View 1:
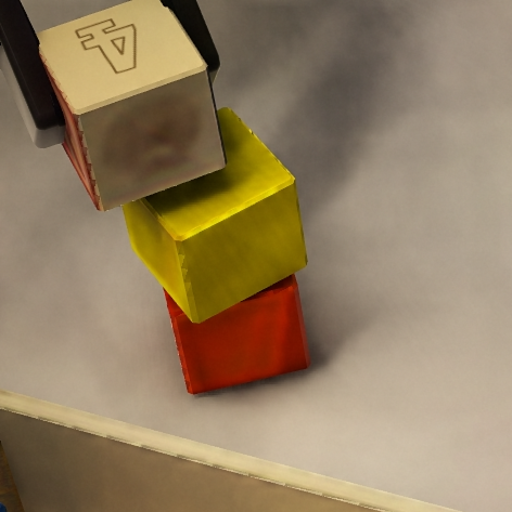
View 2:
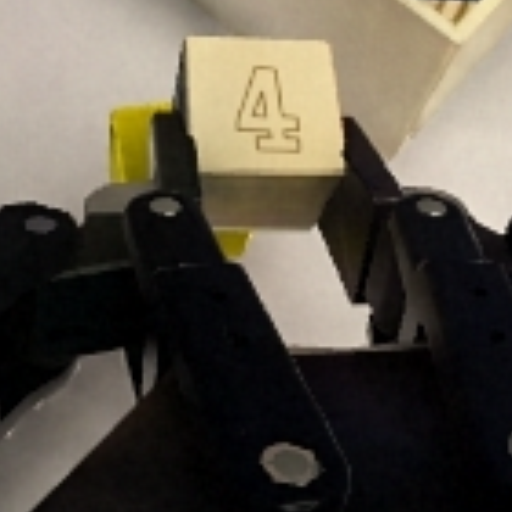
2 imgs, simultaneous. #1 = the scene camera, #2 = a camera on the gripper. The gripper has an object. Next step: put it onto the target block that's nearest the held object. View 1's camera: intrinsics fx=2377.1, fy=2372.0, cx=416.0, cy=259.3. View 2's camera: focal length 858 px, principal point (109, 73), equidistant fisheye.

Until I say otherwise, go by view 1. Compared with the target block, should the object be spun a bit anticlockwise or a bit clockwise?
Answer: anticlockwise
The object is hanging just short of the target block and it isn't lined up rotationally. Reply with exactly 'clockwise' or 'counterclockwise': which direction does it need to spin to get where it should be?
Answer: counterclockwise
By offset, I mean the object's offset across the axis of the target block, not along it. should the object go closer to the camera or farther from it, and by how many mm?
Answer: closer to the camera, 3.6 mm
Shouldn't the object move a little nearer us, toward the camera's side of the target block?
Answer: Yes
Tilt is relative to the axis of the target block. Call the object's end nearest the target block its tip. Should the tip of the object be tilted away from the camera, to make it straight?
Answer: Yes
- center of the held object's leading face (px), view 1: (141, 151)
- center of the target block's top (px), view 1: (202, 169)
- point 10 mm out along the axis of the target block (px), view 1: (196, 136)
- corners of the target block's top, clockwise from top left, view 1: (108, 160), (227, 102), (298, 179), (176, 241)
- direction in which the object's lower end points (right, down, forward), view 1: [0.09, 0.71, 0.70]
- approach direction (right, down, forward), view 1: [0.08, 0.68, 0.73]
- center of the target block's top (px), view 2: (186, 156)
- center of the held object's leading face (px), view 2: (240, 169)
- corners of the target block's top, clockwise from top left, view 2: (109, 106), (236, 92), (266, 209), (129, 226)
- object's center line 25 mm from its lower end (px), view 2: (261, 110)
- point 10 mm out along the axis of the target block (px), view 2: (190, 133)
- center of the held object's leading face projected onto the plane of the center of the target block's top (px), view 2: (236, 181)
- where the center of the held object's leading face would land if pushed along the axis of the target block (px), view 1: (145, 169)
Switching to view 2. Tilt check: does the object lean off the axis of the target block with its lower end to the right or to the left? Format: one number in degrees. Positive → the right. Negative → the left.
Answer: -0.6
